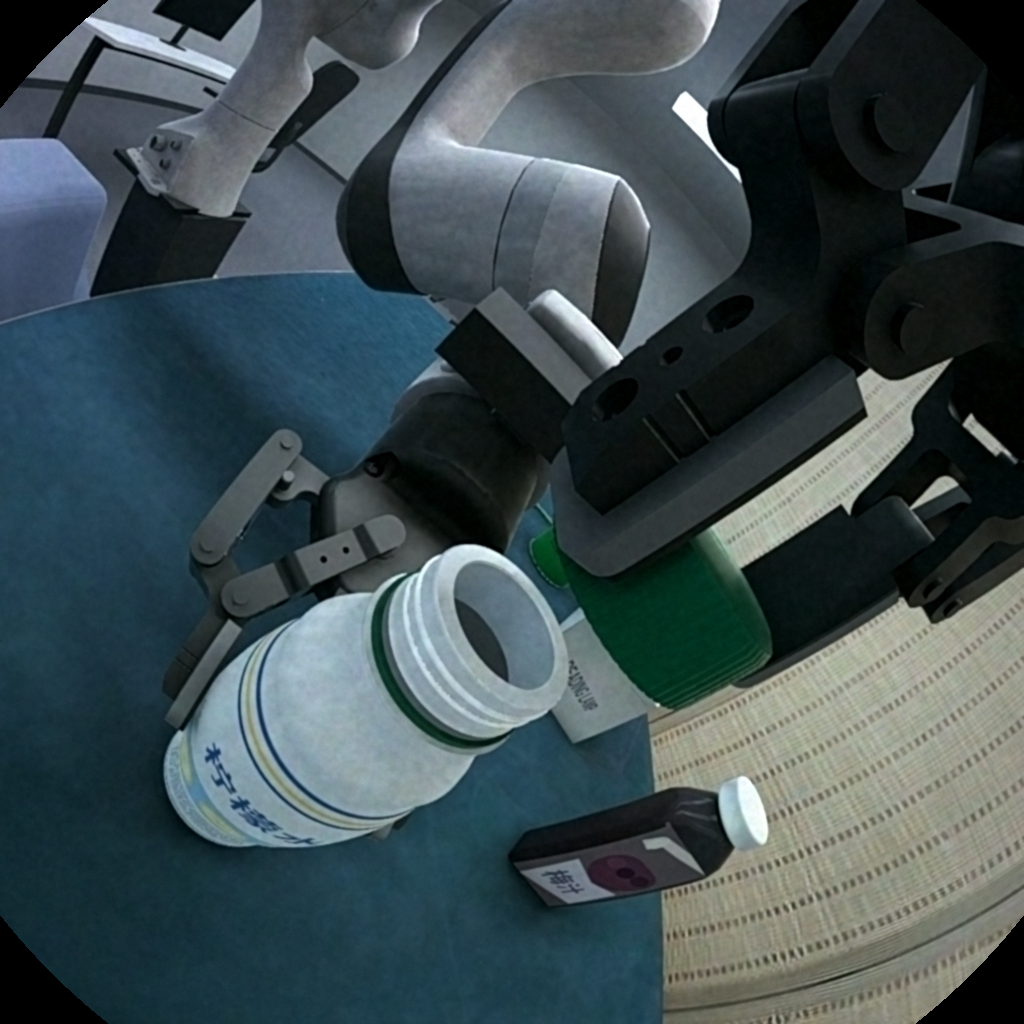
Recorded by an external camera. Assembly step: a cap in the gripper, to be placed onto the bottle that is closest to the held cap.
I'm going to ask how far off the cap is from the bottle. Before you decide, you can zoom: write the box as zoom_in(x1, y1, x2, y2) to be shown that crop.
zoom_in(310, 430, 720, 840)
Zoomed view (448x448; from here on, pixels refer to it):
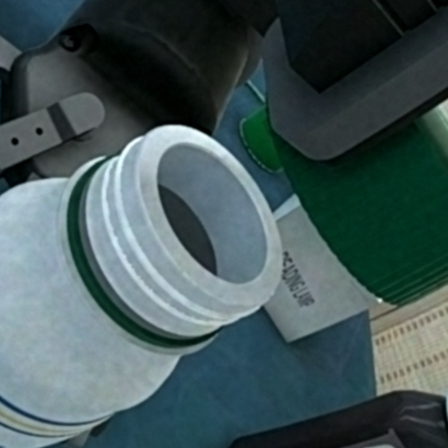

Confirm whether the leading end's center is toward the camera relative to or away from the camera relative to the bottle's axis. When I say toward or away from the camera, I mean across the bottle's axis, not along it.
away

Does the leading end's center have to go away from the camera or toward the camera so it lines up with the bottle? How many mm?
6 mm toward

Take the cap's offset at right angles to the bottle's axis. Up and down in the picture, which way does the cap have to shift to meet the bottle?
Up

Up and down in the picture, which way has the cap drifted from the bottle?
Down
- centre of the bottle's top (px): [218, 210]
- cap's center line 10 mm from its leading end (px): [403, 151]
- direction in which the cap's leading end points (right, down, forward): [-0.72, 0.56, 0.40]
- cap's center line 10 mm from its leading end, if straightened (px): [403, 151]
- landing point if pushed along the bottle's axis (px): [258, 240]
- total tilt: 0 deg
